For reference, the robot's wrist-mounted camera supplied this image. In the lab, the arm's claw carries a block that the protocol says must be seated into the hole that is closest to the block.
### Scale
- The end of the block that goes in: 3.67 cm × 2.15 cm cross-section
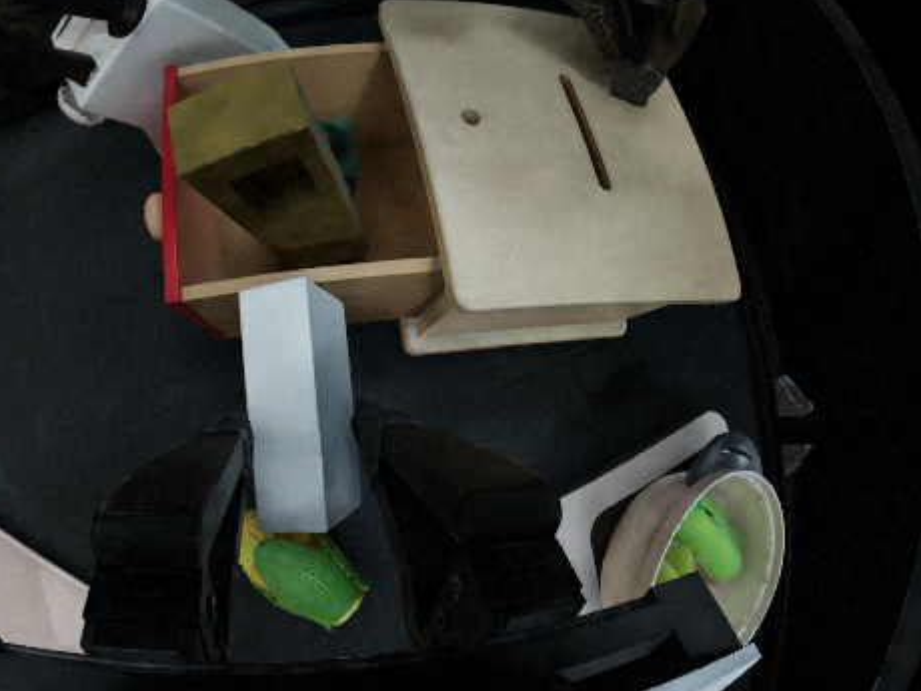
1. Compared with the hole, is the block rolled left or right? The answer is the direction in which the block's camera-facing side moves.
Left
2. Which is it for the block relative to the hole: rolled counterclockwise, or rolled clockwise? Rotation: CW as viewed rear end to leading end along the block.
Counterclockwise
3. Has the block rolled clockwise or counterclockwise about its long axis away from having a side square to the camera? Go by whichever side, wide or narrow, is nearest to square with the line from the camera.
Counterclockwise
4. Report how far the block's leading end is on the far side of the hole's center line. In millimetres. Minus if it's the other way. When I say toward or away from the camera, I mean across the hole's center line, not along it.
-0.9
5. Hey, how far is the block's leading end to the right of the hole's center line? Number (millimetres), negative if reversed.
-3.3
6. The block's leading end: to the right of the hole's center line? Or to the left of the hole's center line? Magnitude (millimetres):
Left, 3.3 mm
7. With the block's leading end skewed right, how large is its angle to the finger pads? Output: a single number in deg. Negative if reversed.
-4
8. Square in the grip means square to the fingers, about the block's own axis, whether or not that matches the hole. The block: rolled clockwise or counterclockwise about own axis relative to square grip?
Counterclockwise
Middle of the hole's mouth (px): (280, 193)
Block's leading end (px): (294, 295)
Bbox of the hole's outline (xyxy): [224, 156, 327, 223]
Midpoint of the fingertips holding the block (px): (302, 410)
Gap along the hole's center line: 37.5 mm
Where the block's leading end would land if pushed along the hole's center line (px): (271, 194)
